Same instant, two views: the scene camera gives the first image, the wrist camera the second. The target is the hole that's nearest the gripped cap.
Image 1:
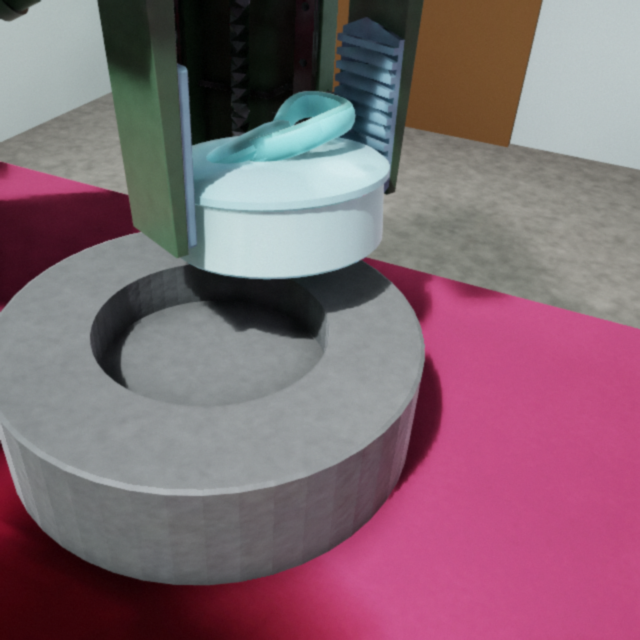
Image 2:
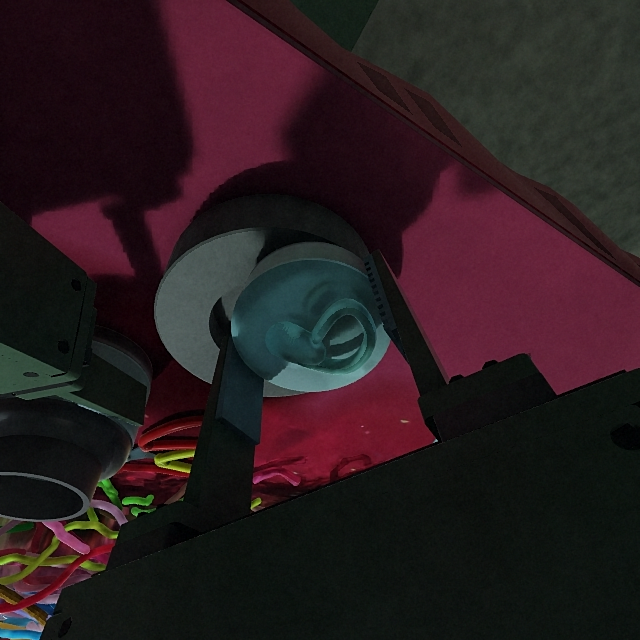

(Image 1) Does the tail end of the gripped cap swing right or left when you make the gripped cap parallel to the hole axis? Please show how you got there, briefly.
Leading end at (277, 236)
30 mm back along its center line: (272, 137)
If it were straight, that would be at (279, 142)
The difference has a component of 6.3 px left
At about 3.55 px/mm, that's 6.3 / 3.55 = 1.8 mm
Its tail end leans asin(1.8 / 30) = 3° that way, so its leading end points right
Answer: Right
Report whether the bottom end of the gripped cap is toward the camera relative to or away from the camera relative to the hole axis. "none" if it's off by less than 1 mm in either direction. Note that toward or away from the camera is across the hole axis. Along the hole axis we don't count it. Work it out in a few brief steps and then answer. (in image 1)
Image 1: leading end at (277, 236), hole at (212, 324)
Image 2: leading end at (312, 305), hole at (273, 329)
Let g be the gap along the axis, d the offset away from image 1's camera, and s the offset to the right in image 1
s ≈ 19.0 mm
In image 1 it looks 26.2 mm out along the axis: 0.8 g + 0.6 d - 0.04 s = 26.2
In image 2 it looks -11.4 mm out along the axis: 0.69 g - 0.72 d - 0.04 s = -11.4
Solving: g = 13.2 mm, d = 27.4 mm
Answer: Away
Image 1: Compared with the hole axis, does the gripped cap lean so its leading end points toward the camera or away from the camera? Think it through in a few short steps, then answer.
Leading end at (277, 236)
30 mm back along its center line: (272, 137)
If it were straight, that would be at (279, 142)
The difference has a component of 6.0 px away from the camera
At about 1.37 px/mm, that's 6.0 / 1.37 = 4.4 mm
Its tail end leans asin(4.4 / 30) = 8° that way, so its leading end points toward the camera
Answer: Toward
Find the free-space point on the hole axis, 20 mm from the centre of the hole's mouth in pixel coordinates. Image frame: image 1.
(210, 264)
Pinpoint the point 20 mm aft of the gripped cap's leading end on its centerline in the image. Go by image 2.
(312, 330)
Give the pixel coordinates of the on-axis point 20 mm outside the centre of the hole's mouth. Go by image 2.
(272, 357)
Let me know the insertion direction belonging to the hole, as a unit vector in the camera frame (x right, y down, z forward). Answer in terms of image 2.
[-0.07, -0.67, 0.74]
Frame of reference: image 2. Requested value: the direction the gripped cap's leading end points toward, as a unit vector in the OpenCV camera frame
[-0.02, -0.56, 0.83]
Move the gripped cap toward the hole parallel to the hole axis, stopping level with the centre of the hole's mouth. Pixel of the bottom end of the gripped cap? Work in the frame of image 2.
(310, 288)
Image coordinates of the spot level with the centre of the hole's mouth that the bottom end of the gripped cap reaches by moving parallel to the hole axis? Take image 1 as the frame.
(276, 272)
